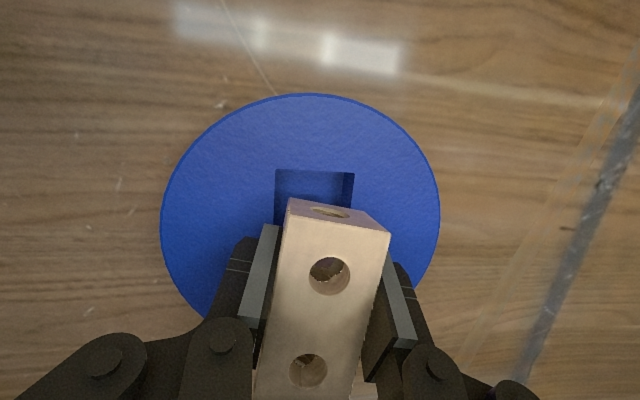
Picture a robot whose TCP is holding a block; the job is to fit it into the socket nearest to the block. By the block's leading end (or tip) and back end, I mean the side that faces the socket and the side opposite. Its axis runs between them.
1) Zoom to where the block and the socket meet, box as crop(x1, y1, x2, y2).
crop(170, 130, 440, 400)
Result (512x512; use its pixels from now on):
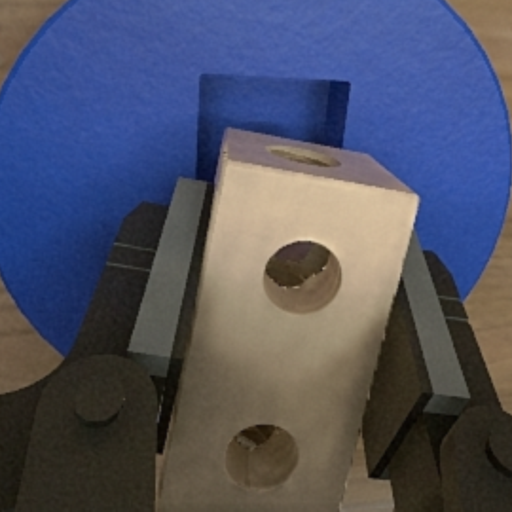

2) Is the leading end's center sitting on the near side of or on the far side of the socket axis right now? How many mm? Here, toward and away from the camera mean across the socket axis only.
7.2 mm to the far side

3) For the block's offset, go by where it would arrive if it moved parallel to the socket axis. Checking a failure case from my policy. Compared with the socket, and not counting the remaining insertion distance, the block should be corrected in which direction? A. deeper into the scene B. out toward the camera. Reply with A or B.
B

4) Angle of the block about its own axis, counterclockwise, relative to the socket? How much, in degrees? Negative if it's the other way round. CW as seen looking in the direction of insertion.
-8

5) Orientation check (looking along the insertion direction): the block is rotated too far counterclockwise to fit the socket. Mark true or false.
False

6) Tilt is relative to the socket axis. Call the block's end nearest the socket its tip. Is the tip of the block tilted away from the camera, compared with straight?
Yes

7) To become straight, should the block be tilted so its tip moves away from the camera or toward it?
It should be tilted so its tip moves toward the camera.

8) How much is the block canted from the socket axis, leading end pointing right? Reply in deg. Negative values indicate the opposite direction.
+1

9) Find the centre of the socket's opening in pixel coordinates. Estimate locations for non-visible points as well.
(265, 212)

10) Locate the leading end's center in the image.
(267, 282)

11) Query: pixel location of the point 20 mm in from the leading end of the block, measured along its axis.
(275, 335)

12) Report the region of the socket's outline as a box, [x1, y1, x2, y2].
[189, 73, 351, 327]

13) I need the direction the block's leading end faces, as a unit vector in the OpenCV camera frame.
[-0.10, -0.17, 0.98]

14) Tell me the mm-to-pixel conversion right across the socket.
4.4

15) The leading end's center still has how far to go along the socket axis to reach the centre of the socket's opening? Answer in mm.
16.3 mm

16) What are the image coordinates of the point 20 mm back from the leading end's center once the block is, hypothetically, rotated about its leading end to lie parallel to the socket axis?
(281, 352)

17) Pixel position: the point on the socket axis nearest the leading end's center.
(274, 250)

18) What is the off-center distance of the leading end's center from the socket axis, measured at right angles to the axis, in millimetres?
7.8
